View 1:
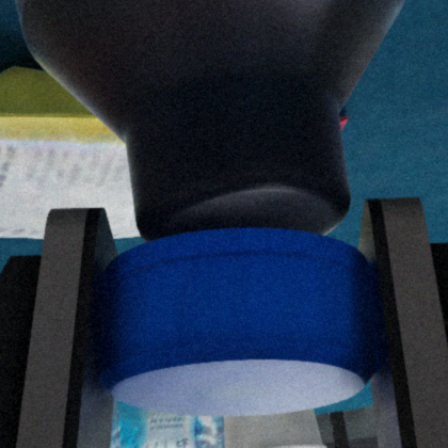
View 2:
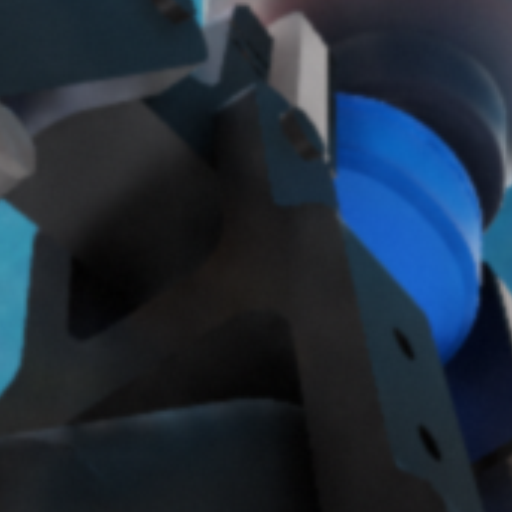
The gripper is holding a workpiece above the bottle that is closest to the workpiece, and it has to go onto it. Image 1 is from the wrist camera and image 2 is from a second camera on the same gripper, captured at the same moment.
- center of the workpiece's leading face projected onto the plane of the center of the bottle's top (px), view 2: (344, 200)
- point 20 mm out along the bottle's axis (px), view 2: (393, 295)
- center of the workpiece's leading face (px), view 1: (235, 273)
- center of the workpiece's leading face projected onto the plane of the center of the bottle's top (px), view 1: (232, 246)

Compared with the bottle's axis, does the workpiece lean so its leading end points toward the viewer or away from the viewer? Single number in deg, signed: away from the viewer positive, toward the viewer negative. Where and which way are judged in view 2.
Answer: 5
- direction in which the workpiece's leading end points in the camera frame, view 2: [0.05, -0.40, 0.91]
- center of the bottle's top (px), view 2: (394, 189)
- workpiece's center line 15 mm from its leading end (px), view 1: (240, 392)

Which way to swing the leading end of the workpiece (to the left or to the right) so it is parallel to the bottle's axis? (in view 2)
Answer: left

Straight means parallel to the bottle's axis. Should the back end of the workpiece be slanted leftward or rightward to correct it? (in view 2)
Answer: It should be slanted rightward.
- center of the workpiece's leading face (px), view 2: (343, 218)
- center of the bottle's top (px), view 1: (246, 227)
